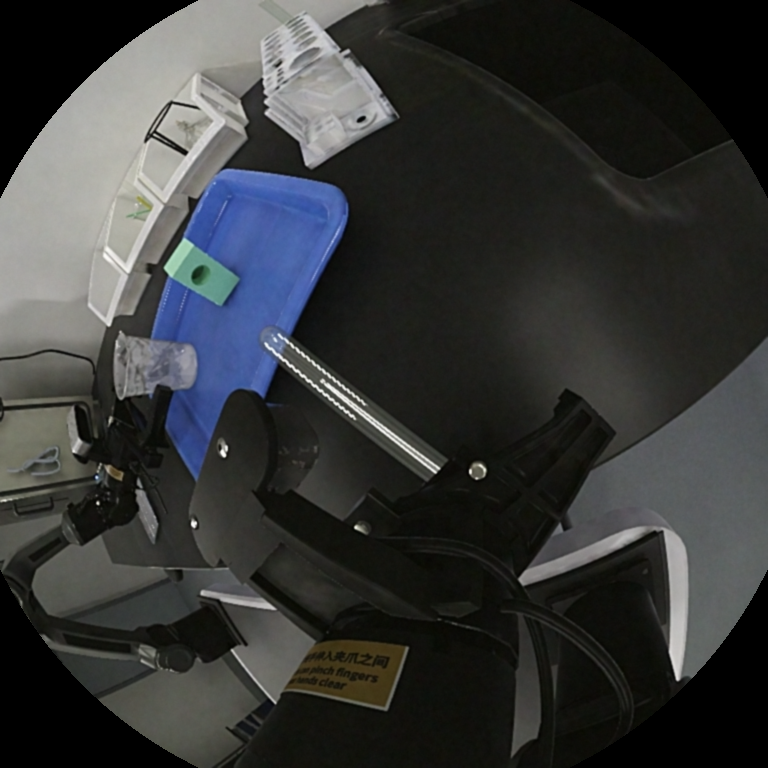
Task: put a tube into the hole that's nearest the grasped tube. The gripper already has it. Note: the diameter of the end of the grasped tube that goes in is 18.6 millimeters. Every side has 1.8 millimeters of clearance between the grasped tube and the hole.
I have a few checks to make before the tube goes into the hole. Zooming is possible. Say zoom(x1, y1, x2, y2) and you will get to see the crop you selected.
zoom(140, 200, 340, 400)
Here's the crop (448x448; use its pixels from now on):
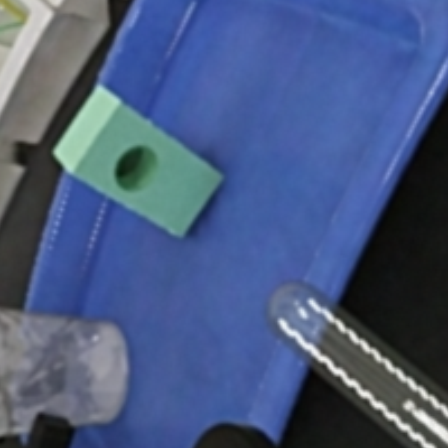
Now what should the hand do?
Swing the tube's rear end 6 degrees left and 16 degrees up in the image, pivoting on its leading end. Shift the tube 3.8 mm right and 11.8 mm down in the image. Then slide it straight in.
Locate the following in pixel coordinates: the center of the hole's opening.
(136, 168)
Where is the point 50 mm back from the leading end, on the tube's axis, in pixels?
(399, 397)
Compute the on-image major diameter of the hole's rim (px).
49 px
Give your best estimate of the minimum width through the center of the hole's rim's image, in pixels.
40 px
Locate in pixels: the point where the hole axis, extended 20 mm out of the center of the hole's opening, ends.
(152, 183)
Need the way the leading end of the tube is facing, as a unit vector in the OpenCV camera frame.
[-0.79, -0.61, 0.06]
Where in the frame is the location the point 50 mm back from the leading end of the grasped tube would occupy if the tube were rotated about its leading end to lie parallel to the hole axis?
(381, 385)
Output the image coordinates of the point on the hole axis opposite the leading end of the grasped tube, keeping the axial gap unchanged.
(296, 312)
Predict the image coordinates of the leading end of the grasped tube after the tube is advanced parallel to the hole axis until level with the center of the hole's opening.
(119, 153)
